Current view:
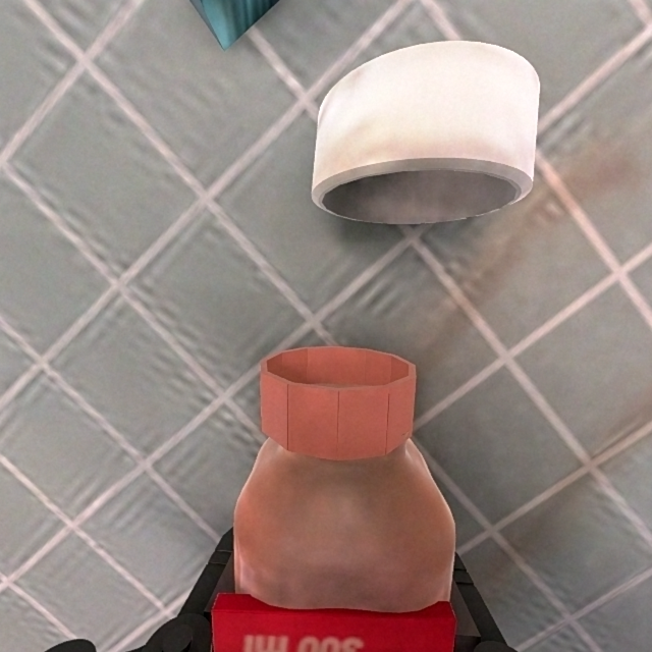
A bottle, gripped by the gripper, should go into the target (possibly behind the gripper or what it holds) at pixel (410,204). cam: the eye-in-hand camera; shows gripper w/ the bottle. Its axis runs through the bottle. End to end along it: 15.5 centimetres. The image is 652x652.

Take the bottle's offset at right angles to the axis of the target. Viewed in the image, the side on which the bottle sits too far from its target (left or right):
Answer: Left

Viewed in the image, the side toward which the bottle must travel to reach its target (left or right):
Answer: Right
